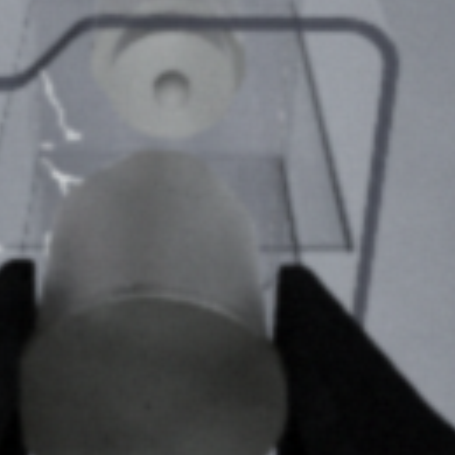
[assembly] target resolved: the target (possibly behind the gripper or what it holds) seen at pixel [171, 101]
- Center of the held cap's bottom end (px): (153, 236)
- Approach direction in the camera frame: [-0.01, -0.45, 0.89]
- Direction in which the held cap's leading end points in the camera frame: [-0.01, -0.39, 0.92]
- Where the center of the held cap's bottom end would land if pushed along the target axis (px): (155, 82)
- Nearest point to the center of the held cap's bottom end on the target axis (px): (173, 257)

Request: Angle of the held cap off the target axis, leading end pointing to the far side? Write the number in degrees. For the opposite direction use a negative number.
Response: 3.8

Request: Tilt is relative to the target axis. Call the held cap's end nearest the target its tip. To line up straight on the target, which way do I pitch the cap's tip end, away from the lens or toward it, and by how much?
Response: Toward the lens, 3.8°

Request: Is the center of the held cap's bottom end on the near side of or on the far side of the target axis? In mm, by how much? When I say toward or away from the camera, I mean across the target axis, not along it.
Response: Near side, 3.3 mm

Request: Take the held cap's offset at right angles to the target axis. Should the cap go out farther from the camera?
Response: Yes
